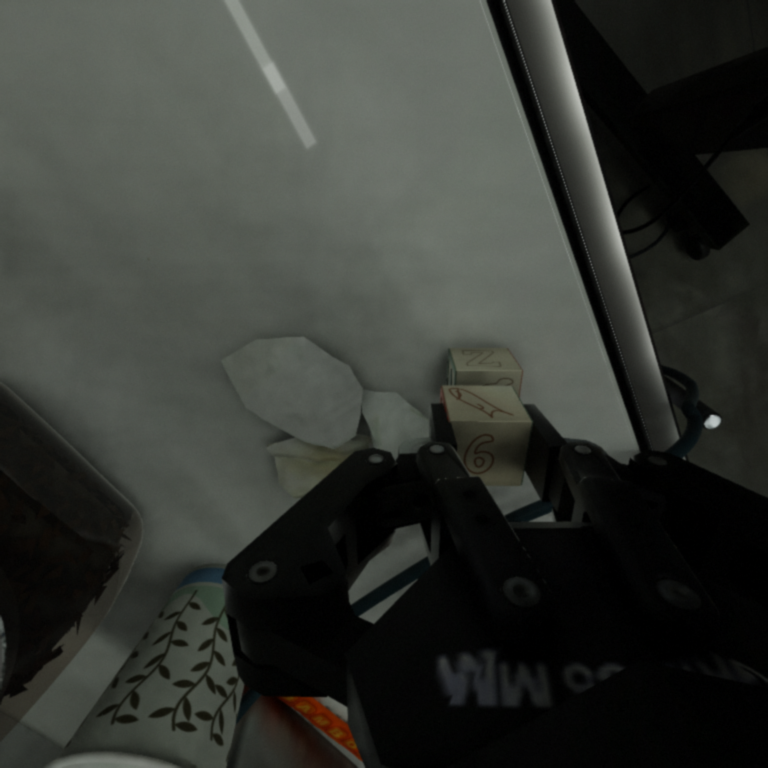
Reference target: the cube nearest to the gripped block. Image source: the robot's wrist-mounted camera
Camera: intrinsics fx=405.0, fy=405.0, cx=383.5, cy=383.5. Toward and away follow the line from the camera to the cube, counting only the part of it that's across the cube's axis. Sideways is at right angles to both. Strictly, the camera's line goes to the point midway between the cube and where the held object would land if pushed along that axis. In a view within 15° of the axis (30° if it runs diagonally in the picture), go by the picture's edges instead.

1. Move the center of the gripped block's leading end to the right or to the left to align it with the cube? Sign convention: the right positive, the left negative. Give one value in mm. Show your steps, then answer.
Leading end at (473, 415), cube at (486, 399)
Gap along the axis ≈ 12.2 mm
Pushed straight on, it lands at (469, 402)
Its miss has a component of 16.9 px to the left
Scale that way ≈ 2.18 px/mm
Offset = 16.9 / 2.18 = 7.8 mm
Final answer: 7.8
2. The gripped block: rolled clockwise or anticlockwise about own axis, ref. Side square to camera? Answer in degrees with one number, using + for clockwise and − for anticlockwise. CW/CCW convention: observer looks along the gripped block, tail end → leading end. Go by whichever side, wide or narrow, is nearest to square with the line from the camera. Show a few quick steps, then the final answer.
Across its leading end, its midline runs from (438, 414) to (508, 415)
Square to the camera, that would run from (440, 425) to (507, 404)
So it's rolled about 20° clockwise
Final answer: 20
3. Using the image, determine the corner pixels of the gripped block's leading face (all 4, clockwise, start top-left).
(440, 384), (512, 385), (504, 443), (437, 442)
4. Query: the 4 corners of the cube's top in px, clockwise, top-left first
(455, 370), (524, 370), (515, 427), (451, 426)
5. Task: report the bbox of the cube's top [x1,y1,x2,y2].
[451, 370, 524, 427]
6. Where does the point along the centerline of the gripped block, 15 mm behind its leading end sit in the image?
(479, 433)
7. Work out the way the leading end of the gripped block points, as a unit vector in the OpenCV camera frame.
[0.03, -0.44, 0.90]
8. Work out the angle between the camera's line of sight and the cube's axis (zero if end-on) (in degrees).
30
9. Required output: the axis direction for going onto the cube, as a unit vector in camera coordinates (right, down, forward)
[0.03, -0.43, 0.90]
